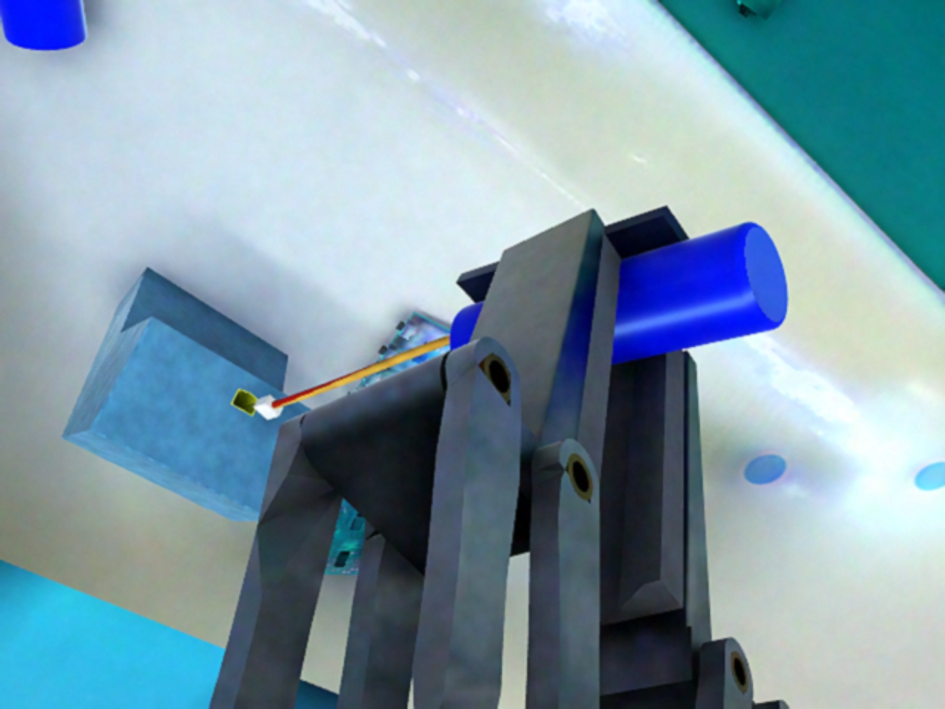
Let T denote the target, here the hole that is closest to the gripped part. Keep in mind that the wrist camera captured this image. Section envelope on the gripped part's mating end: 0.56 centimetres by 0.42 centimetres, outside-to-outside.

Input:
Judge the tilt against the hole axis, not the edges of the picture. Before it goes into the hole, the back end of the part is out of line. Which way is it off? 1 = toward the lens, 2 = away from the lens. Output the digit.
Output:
2
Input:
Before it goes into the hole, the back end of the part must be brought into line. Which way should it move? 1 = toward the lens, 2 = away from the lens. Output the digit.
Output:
1
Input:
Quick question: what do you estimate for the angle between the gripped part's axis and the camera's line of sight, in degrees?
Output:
37 deg
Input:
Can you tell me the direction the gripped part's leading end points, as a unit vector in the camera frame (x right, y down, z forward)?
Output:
[-0.75, 0.19, 0.63]
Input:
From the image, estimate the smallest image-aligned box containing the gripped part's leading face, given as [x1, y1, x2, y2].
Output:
[252, 397, 272, 420]
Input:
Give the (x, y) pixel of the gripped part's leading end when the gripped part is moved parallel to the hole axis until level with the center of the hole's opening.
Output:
(254, 410)
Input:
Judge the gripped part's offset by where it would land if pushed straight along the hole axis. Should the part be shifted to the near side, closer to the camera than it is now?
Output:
Yes
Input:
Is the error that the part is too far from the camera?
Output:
Yes
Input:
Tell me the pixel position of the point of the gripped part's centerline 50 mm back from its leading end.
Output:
(388, 376)
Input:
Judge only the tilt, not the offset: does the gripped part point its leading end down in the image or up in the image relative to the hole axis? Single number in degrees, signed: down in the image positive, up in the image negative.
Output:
1
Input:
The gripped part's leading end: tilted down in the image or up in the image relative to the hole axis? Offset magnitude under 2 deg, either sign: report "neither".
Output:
neither
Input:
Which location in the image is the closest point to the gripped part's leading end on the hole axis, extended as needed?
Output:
(254, 399)
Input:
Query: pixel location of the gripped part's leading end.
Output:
(262, 408)
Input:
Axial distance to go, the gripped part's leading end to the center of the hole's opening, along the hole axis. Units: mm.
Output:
5.5 mm
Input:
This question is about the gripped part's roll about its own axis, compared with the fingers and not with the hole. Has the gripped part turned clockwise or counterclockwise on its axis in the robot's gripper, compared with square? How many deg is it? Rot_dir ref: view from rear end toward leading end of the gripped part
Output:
Counterclockwise, 2 deg
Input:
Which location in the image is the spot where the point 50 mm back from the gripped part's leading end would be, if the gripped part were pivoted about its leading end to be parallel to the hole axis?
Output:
(356, 387)
